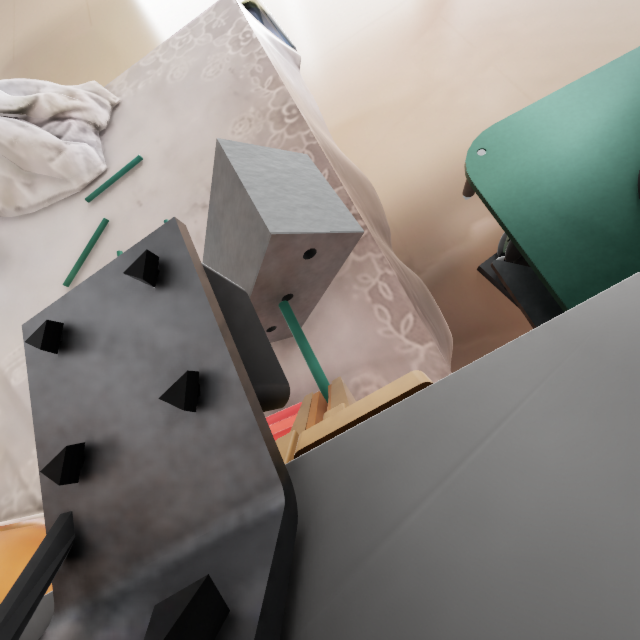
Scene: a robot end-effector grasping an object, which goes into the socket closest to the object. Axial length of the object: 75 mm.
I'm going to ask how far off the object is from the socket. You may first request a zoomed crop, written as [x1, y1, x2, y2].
[230, 280, 330, 380]
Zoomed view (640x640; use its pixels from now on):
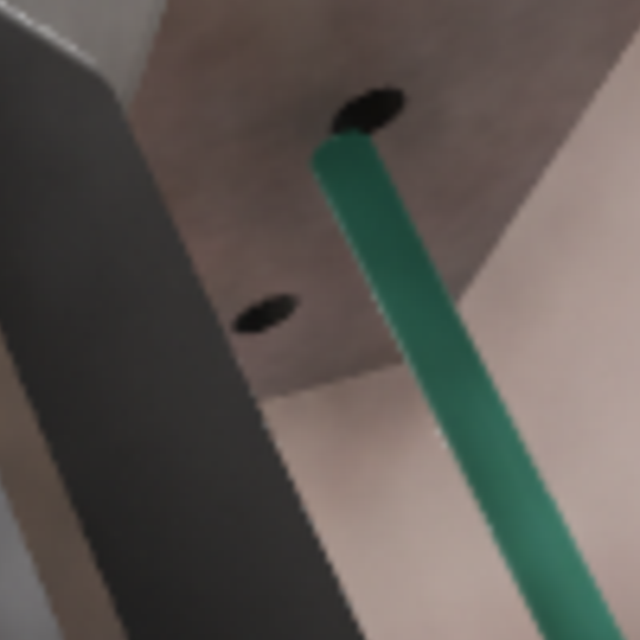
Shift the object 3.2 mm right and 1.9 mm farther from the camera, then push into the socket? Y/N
Yes. It's already straight, so go ahead.
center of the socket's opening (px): (368, 113)
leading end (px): (337, 147)
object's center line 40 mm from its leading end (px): (578, 630)
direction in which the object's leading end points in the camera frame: [-0.45, -0.83, 0.33]
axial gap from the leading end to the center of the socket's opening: 2.4 mm
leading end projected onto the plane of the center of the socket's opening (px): (324, 122)
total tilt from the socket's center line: 2°
